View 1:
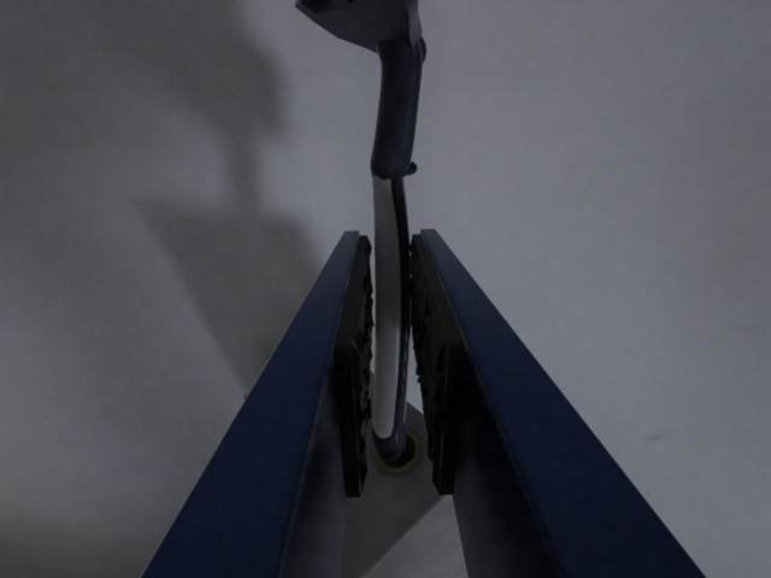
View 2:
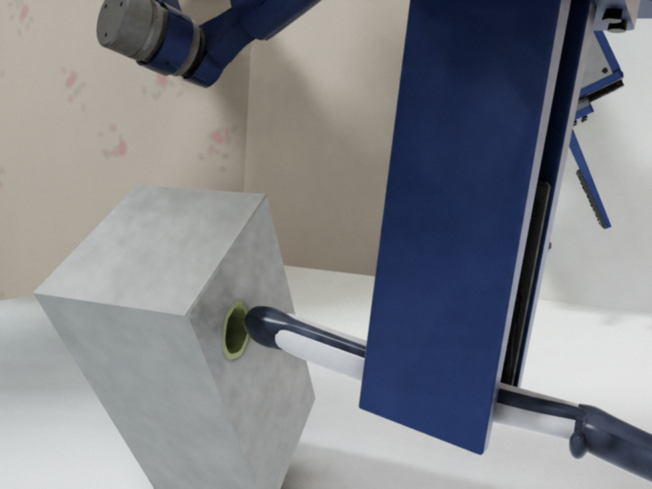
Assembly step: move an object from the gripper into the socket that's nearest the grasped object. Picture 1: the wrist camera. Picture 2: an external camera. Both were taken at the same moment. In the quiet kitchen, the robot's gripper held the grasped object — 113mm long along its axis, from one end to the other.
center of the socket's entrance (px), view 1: (396, 449)
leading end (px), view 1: (388, 449)
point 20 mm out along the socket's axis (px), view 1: (380, 405)
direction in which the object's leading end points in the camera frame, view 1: [0.00, 0.91, 0.41]
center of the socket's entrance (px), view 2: (236, 330)
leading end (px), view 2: (252, 321)
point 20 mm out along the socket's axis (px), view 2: (308, 341)
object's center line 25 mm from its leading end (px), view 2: (331, 347)
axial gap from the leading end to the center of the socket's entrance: 4 mm
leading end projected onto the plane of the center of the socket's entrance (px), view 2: (240, 320)
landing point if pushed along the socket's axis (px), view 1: (391, 457)

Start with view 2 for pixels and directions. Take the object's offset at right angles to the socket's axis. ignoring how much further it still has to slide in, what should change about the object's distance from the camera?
make it closer

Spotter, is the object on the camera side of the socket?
No

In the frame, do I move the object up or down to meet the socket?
down

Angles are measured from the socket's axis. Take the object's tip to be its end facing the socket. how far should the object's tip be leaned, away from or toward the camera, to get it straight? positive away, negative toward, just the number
-13°

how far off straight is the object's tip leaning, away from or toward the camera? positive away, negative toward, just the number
+13°

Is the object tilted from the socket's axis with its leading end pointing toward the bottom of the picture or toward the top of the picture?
up

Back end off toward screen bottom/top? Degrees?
Toward screen bottom, 7°
